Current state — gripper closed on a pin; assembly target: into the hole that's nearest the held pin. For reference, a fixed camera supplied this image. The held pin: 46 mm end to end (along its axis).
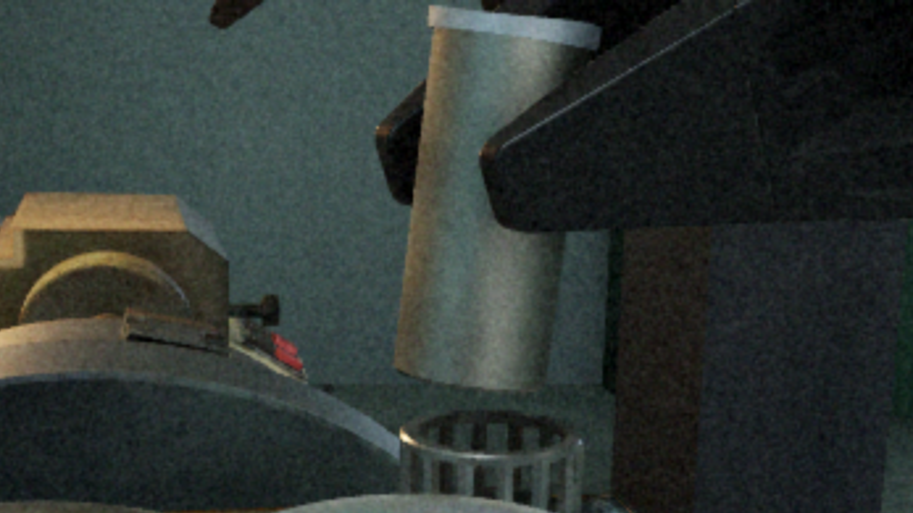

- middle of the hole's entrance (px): (492, 431)
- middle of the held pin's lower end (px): (469, 377)
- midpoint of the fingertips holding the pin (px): (447, 190)
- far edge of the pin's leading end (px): (470, 365)
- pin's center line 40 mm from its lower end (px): (509, 64)
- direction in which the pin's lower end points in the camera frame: [-0.14, 0.98, 0.16]
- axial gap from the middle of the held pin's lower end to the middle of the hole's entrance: 0.87 cm
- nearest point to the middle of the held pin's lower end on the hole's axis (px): (494, 368)
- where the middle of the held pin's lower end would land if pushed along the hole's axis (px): (467, 442)

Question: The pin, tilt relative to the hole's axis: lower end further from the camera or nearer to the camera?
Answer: nearer

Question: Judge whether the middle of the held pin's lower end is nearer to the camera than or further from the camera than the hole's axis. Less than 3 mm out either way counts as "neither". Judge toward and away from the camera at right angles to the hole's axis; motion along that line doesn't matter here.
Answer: nearer

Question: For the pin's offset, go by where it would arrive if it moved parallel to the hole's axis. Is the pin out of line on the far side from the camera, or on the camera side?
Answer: On the camera side, 6.3 mm.

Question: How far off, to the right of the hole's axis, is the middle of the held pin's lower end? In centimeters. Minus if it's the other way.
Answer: -0.32

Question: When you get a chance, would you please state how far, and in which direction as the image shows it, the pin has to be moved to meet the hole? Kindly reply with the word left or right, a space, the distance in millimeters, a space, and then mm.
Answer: right 3.2 mm

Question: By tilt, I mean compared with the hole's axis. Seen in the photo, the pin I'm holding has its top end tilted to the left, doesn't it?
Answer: No

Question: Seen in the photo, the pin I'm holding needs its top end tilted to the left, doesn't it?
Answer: Yes
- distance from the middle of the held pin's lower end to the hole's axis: 0.70 cm
